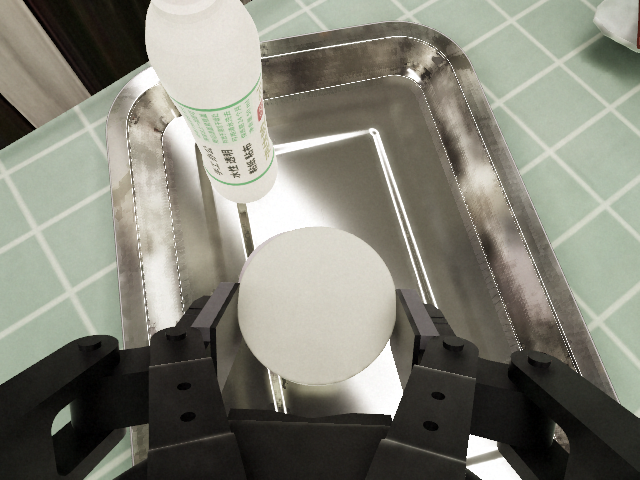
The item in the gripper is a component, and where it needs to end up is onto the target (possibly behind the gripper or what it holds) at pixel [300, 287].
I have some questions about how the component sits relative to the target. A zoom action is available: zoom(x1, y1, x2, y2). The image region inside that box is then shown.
zoom(200, 180, 490, 470)
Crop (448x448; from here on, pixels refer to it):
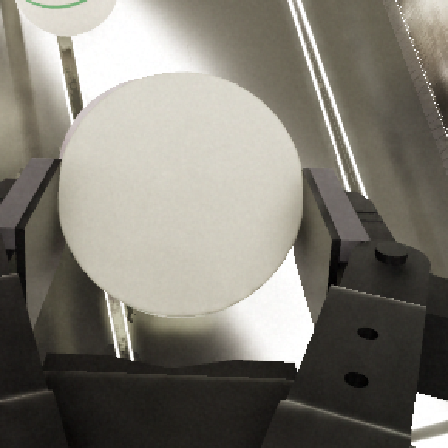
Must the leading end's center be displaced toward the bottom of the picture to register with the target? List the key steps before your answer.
Leading end at (180, 196), target at (155, 166)
Gap along the axis ≈ 1.2 mm
Pushed straight on, it lands at (180, 197)
Its miss has a component of 30.8 px toward the bottom of the picture
Scale that way ≈ 4.25 px/mm
Offset = 30.8 / 4.25 = 7.2 mm
Answer: no
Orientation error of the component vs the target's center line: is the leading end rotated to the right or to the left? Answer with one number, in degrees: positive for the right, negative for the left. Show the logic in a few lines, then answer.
Leading end at (180, 196)
10 mm back along its center line: (180, 187)
If it were straight, that would be at (180, 187)
The difference has a component of 0.2 px to the left
At about 4.67 px/mm, that's 0.2 / 4.67 = 0.0 mm
Its rear end leans asin(0.0 / 10) = 0° that way
Answer: 0
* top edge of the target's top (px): (156, 75)
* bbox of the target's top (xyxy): [58, 76, 252, 265]
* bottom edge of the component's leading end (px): (180, 318)
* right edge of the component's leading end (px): (296, 196)
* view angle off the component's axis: 11 degrees
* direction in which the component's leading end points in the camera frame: [0.00, 0.33, 0.94]
